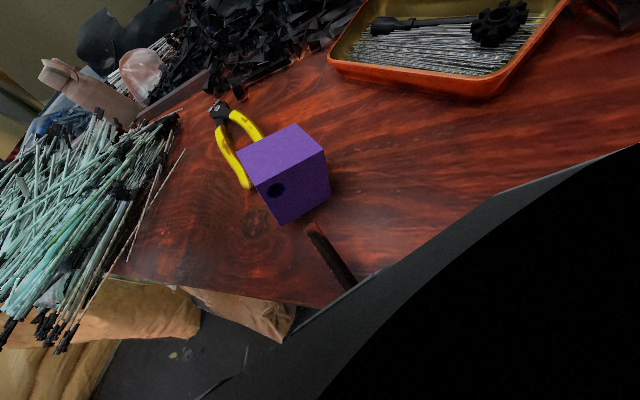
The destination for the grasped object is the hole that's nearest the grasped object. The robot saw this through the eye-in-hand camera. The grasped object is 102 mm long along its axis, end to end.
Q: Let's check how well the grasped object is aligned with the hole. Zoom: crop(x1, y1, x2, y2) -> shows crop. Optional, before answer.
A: crop(240, 150, 360, 270)
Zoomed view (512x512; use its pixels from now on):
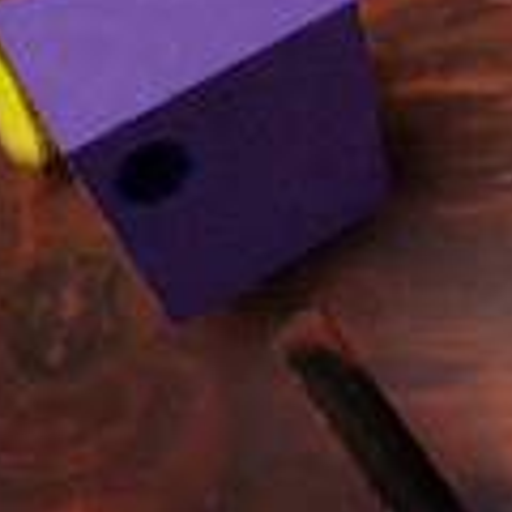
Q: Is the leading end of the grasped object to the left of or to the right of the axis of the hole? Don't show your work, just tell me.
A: Right
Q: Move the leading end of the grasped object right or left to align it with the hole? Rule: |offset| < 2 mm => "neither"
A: Left
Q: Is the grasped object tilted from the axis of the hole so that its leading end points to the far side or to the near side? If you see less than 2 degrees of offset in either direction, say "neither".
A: Near side
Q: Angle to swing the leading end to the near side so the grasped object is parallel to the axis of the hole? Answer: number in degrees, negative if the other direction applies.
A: -15
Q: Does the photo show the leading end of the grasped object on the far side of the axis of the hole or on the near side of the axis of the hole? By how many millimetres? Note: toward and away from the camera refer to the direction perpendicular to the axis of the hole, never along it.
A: Far side, 7 mm
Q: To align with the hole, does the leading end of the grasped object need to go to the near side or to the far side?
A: Near side
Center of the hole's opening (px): (153, 173)
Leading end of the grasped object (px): (294, 321)
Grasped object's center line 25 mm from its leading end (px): (414, 494)
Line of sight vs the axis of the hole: 46 degrees
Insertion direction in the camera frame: [-0.52, -0.63, 0.58]
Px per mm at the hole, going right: 7.5
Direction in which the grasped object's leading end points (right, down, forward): [-0.57, -0.75, 0.34]
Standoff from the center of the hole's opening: 28 mm
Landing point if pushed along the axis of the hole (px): (200, 185)
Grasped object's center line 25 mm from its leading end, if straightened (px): (407, 484)
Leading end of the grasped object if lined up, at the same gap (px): (247, 315)
